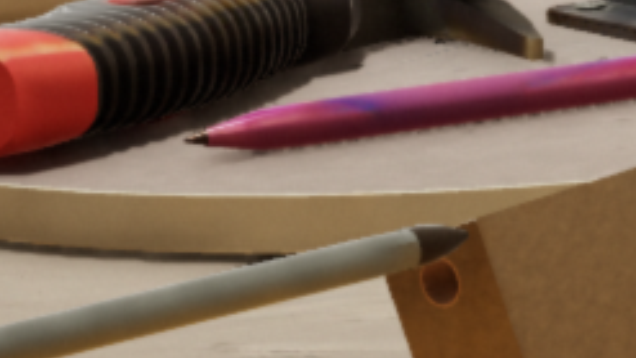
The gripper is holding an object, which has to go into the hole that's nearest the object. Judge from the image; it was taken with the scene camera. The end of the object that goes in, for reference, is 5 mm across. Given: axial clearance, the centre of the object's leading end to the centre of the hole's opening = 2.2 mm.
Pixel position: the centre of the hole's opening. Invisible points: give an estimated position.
(440, 281)

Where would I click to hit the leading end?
(465, 234)

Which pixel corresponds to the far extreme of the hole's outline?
(423, 287)

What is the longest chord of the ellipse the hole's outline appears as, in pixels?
46

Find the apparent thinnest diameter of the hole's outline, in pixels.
34

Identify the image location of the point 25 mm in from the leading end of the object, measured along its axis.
(315, 271)

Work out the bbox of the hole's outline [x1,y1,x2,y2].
[422, 259, 458, 304]

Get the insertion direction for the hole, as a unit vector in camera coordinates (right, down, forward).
[0.58, -0.13, 0.80]

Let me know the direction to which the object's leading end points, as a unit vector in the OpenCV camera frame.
[0.66, -0.10, 0.74]

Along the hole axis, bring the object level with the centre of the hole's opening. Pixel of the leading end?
(476, 231)

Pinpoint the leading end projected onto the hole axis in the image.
(429, 285)

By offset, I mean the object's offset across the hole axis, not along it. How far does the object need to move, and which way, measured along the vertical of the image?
4.5 mm toward the bottom

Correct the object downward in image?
Yes

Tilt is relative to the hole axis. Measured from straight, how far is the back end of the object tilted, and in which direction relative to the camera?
5°, away from the camera

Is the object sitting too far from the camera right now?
No

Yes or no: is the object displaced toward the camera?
Yes

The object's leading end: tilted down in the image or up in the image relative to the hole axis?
Down
